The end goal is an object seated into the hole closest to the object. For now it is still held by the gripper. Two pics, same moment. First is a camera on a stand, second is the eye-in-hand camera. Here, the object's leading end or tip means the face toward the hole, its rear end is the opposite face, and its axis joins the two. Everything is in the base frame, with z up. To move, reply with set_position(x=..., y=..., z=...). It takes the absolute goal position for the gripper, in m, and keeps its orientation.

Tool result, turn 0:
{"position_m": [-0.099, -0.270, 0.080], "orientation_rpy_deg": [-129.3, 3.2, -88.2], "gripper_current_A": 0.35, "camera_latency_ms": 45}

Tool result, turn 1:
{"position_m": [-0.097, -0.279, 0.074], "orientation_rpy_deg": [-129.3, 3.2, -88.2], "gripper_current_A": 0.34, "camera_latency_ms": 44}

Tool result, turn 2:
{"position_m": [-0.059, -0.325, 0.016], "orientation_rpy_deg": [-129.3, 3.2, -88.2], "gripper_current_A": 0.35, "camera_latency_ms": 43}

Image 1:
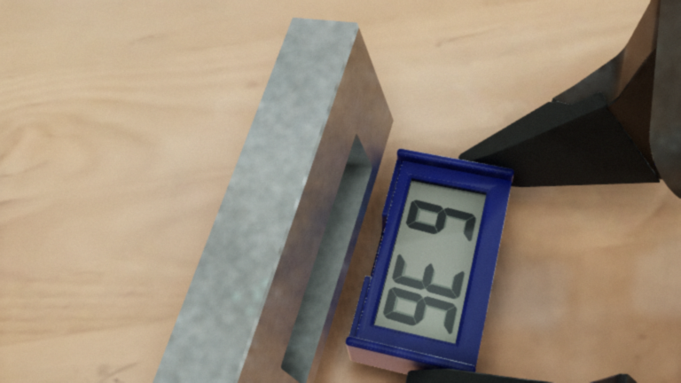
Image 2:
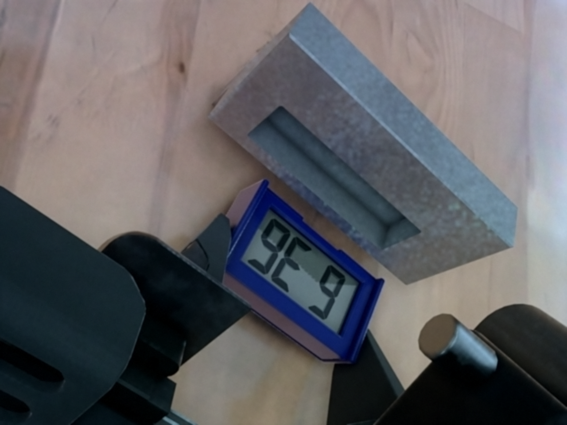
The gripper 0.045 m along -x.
set_position(x=-0.104, y=-0.325, z=0.016)
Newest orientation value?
[-129.3, 3.2, -88.2]
